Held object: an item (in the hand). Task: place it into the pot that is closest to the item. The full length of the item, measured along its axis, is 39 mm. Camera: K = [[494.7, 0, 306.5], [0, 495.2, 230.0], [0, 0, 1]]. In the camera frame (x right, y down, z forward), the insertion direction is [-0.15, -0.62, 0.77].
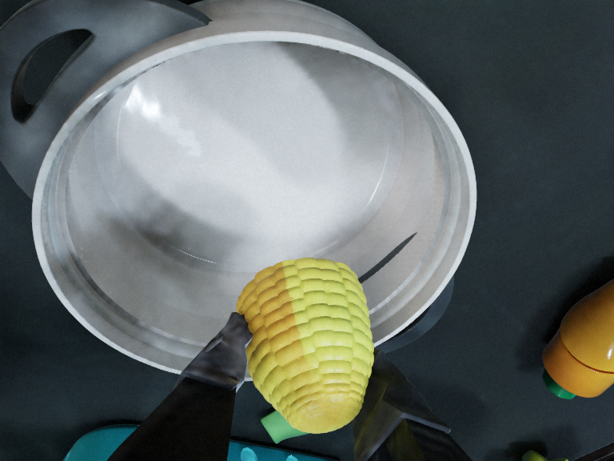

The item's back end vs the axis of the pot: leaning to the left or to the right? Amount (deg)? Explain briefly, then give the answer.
Leading end at (298, 297)
30 mm back along its center line: (319, 390)
If it were straight, that would be at (314, 385)
The difference has a component of 4.2 px to the right
At about 4.03 px/mm, that's 4.2 / 4.03 = 1.0 mm
Its back end leans asin(1.0 / 30) = 2° that way, so its leading end points to the left
Answer: right, 2 degrees
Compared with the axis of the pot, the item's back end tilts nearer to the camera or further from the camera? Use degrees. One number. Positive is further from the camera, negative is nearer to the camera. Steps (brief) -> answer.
Leading end at (298, 297)
30 mm back along its center line: (319, 390)
If it were straight, that would be at (314, 385)
The difference has a component of 6.0 px further from the camera
At about 2.31 px/mm, that's 6.0 / 2.31 = 2.6 mm
Its back end leans asin(2.6 / 30) = 5° that way, so its leading end points nearer to the camera
Answer: 5
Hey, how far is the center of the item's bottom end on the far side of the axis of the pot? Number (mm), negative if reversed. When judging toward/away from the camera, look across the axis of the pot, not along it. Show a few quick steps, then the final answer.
Leading end at (298, 297), pot at (268, 252)
Gap along the axis ≈ 1.8 mm
Pushed straight in, it lands at (297, 293)
Its miss has a component of 44.8 px further from the camera
Scale that way ≈ 2.55 px/mm
Offset = 44.8 / 2.55 = 17.6 mm
Answer: 17.6
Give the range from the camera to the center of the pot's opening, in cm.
13.5 cm
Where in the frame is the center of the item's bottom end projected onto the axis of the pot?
(269, 256)
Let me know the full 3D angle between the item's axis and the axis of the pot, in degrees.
5 degrees
